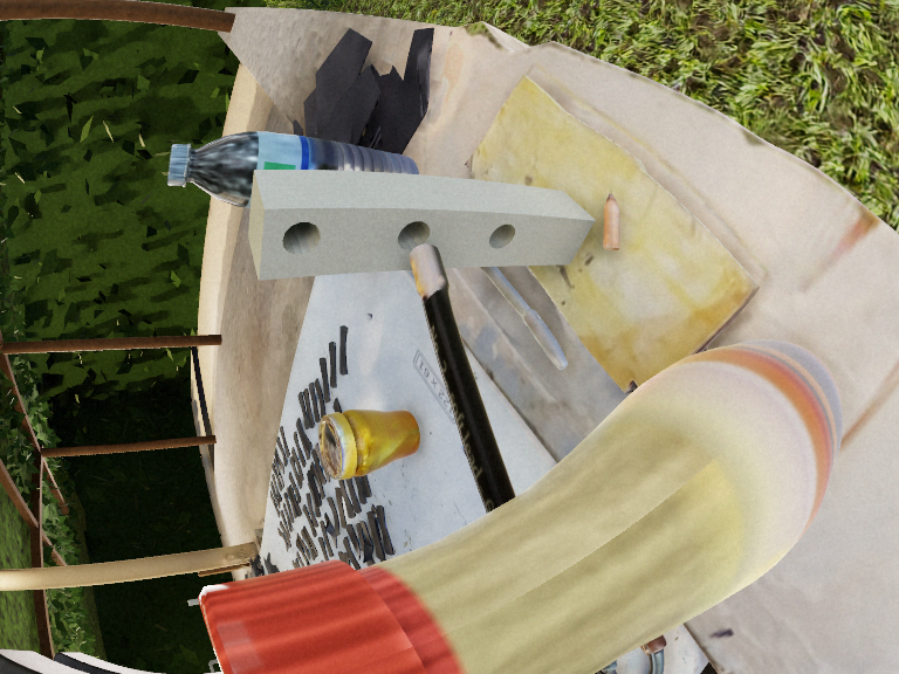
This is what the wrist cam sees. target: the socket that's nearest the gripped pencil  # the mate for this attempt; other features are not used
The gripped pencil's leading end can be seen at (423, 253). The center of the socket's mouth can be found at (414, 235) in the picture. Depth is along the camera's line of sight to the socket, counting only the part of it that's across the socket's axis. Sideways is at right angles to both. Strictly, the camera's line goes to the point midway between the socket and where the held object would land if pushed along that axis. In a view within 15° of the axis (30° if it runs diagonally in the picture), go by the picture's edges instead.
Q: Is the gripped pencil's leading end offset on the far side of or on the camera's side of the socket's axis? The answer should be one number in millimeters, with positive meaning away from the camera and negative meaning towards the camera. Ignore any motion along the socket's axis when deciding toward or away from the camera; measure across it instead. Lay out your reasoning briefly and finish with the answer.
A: Leading end at (423, 253), socket at (414, 235)
Gap along the axis ≈ 9.4 mm
Pushed straight in, it lands at (414, 239)
Its miss has a component of 3.2 px away from the camera
Scale that way ≈ 1.78 px/mm
Offset = 3.2 / 1.78 = 1.8 mm
So: 1.8
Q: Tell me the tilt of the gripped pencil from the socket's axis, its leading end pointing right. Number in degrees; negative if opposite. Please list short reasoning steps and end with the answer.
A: Leading end at (423, 253)
50 mm back along its center line: (458, 360)
If it were straight, that would be at (488, 347)
The difference has a component of 32.3 px left
At about 3.11 px/mm, that's 32.3 / 3.11 = 10.4 mm
Its rear end leans asin(10.4 / 50) = 12° that way, so its leading end points right
So: 12
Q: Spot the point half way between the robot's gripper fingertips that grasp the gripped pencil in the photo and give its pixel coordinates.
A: (510, 532)
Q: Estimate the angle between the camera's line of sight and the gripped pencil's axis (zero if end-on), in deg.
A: 46°
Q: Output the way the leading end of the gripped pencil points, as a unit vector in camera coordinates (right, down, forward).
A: [-0.25, -0.80, 0.55]
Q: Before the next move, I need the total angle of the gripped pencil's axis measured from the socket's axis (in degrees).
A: 12°
